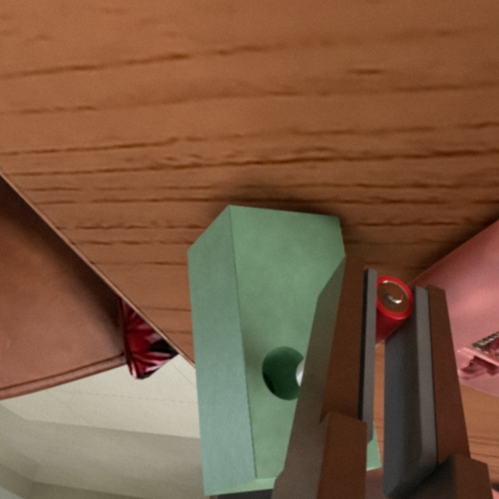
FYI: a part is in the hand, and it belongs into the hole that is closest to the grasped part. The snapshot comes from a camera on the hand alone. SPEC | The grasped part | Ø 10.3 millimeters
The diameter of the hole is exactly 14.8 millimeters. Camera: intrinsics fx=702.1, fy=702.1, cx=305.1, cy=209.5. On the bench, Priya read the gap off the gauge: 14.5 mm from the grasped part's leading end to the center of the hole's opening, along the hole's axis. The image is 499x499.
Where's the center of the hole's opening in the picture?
(286, 372)

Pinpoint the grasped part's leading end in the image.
(314, 378)

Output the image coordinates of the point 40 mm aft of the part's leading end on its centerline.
(385, 304)

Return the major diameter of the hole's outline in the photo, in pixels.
55 px

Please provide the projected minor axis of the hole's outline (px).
47 px

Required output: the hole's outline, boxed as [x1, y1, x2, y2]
[262, 346, 310, 400]

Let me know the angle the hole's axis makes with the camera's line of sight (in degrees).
31°

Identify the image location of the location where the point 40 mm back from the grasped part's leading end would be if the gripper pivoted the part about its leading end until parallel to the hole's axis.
(406, 331)

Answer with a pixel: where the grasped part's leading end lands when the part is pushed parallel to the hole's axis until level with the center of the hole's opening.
(288, 391)

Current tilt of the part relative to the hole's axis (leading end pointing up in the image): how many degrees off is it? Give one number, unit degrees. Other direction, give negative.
-10

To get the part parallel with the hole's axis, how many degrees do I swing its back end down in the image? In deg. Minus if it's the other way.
+10

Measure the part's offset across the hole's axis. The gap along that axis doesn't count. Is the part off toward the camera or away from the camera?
toward the camera

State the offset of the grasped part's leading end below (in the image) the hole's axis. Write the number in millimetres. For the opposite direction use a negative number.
+4.5

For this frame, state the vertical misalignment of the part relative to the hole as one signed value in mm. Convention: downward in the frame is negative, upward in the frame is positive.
-4.5 mm

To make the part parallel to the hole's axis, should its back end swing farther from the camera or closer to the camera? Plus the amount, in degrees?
farther, 1°

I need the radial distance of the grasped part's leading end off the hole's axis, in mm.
5.0 mm

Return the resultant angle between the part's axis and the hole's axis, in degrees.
10°
